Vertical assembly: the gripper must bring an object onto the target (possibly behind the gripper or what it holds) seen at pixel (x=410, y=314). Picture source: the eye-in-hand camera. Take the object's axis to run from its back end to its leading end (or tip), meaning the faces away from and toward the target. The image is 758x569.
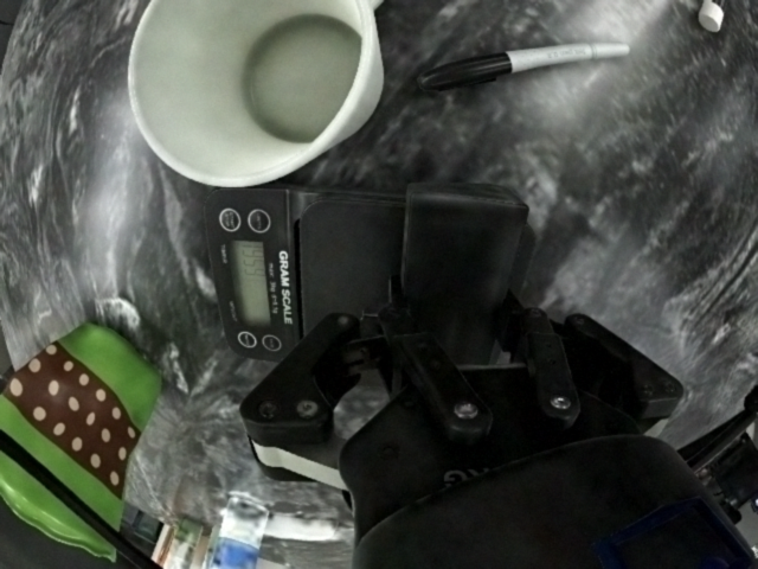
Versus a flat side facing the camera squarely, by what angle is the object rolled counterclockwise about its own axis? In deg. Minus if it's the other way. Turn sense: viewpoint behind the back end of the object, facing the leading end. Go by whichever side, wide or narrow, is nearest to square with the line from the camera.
-20.8

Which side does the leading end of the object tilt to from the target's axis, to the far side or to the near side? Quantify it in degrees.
0.6° to the near side

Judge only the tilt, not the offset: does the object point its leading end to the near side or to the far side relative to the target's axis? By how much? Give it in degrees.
0.6° to the near side

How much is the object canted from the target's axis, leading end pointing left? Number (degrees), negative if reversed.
1.0

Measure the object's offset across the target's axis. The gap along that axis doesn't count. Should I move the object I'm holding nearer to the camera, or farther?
I should move it farther.

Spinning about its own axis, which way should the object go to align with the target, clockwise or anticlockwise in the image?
It should go clockwise.

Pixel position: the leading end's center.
(443, 296)

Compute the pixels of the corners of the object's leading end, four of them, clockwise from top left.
(407, 176), (507, 185), (464, 378), (391, 377)

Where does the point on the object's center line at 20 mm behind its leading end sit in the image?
(449, 318)

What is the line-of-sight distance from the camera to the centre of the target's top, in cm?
19.2 cm

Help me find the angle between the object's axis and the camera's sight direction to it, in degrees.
33.0

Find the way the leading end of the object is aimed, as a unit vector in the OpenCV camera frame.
[0.02, -0.49, 0.87]

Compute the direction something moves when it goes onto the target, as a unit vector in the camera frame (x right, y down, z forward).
[0.04, -0.49, 0.87]

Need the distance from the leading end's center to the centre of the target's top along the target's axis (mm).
7.8

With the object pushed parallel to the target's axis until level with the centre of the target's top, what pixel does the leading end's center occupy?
(441, 289)
